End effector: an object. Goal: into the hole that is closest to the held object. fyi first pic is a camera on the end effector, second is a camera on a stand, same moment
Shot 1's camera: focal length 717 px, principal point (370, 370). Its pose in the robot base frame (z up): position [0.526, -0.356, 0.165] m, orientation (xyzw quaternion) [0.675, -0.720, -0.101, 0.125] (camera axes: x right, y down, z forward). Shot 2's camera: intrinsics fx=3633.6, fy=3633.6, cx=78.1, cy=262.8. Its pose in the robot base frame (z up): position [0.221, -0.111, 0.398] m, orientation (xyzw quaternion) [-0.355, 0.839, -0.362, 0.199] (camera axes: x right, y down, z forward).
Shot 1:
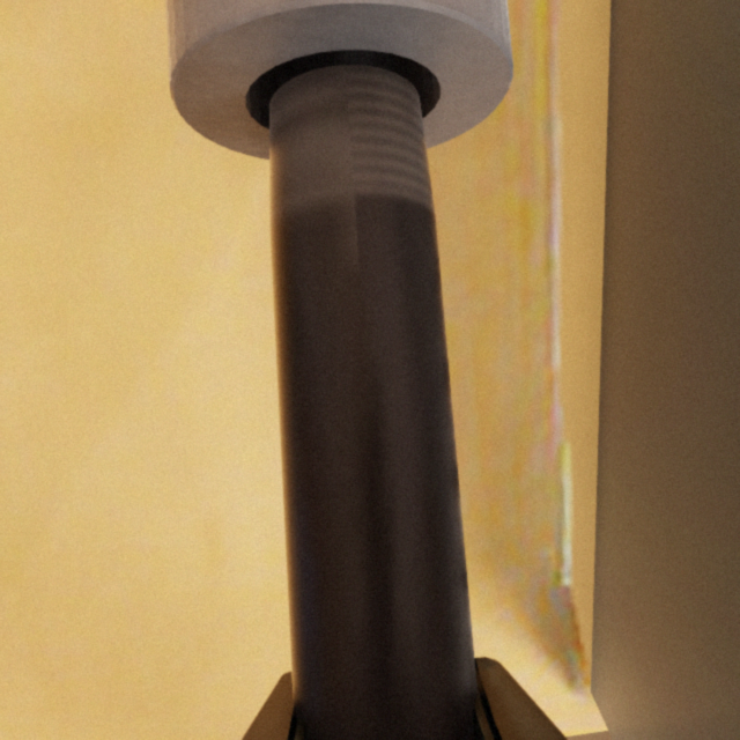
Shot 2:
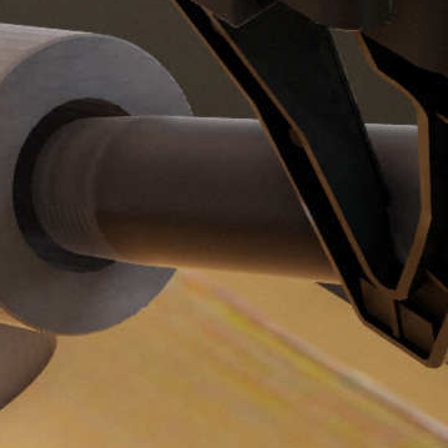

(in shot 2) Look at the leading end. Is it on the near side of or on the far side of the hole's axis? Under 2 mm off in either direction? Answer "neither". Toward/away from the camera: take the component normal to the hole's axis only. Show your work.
Shot 2: leading end at (88, 186), hole at (84, 185)
Shot 1: leading end at (344, 108), hole at (343, 102)
Let g be the gap along the axis, d the offset away from shot 2's camera, and s the offset downward in shot 2
s ≈ 0.0 mm
In shot 2 it looks 0.6 mm out along the axis: 0.59 g + 0.81 d = 0.6
In shot 1 it looks 0.8 mm out along the axis: 0.9 g + 0.26 d + 0.35 s = 0.8
Solving: g = 0.9 mm, d = 0.1 mm
Answer: neither
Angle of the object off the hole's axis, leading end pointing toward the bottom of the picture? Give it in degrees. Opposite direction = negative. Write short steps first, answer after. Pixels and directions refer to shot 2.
Leading end at (88, 186)
50 mm back along its center line: (303, 201)
If it were straight, that would be at (312, 223)
The difference has a component of 20.4 px toward the top of the picture
At about 7.66 px/mm, that's 20.4 / 7.66 = 2.7 mm
Its rear end leans asin(2.7 / 50) = 3° that way, so its leading end points toward the bottom of the picture
Answer: 3
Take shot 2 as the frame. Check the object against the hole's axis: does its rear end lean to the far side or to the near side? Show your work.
If it were straight, the object would be seen about 36° from end-on
It's seen about 34° from end-on
Its rear end leans 36 - 34 = 2° to the near side, so its leading end points to the far side
Answer: Near side
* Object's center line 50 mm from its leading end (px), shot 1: (371, 501)
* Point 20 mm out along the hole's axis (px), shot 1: (354, 253)
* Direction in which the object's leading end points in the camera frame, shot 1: [-0.07, -0.99, 0.16]
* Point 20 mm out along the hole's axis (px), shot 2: (169, 199)
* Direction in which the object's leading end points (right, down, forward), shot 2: [-0.56, -0.06, 0.83]
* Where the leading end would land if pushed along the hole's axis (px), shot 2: (85, 185)
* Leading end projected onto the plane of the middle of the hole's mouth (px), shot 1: (344, 102)
